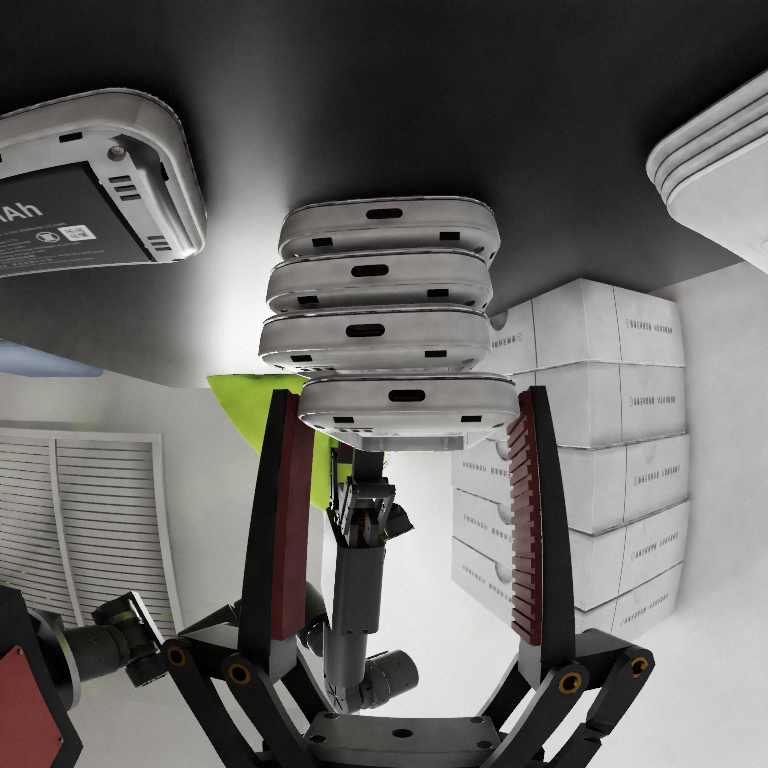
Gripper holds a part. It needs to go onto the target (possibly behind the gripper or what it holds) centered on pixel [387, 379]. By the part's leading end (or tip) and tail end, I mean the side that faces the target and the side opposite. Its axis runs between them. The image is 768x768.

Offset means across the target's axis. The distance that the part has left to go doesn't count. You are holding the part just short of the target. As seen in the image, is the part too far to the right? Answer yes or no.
Yes
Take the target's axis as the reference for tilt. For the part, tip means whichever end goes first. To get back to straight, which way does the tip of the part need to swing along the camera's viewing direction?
Toward the camera
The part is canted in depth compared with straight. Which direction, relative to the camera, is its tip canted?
Away from the camera
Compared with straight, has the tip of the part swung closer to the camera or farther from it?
farther
